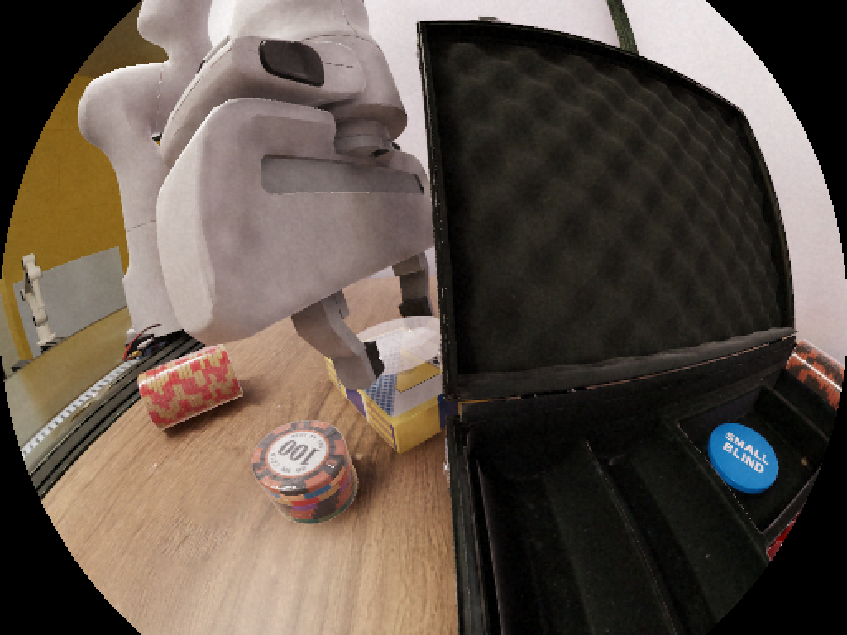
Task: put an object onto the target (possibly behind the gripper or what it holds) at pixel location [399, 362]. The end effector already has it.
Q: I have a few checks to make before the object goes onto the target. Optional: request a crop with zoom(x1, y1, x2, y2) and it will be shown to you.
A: zoom(270, 200, 580, 510)
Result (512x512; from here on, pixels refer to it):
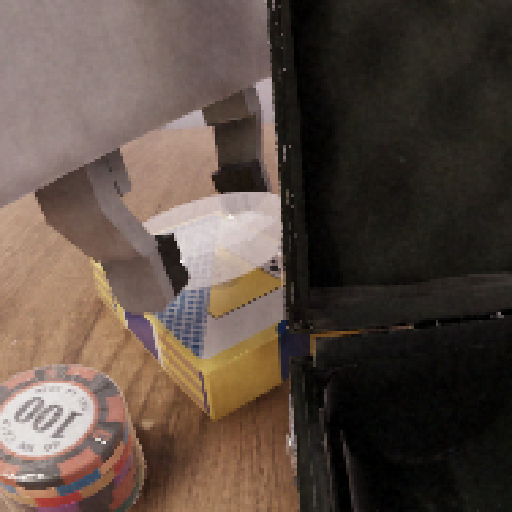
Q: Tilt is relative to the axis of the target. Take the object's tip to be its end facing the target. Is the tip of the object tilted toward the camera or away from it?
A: toward
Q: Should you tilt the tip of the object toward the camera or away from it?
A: away
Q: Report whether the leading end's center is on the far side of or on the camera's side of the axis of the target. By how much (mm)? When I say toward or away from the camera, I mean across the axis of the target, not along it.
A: 0 mm
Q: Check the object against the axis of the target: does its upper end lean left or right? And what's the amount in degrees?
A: Left, 9 degrees
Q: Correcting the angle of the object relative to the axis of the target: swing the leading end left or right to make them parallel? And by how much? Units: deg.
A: Left, 9 degrees
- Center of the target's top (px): (213, 269)
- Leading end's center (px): (208, 249)
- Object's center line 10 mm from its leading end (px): (201, 223)
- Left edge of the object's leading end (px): (128, 270)
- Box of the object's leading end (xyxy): [128, 215, 292, 293]
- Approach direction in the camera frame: [0.07, 0.93, 0.36]
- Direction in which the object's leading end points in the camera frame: [0.24, 0.93, 0.28]
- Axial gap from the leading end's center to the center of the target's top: 8 mm
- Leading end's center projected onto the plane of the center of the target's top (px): (211, 269)
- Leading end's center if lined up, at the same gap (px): (211, 249)
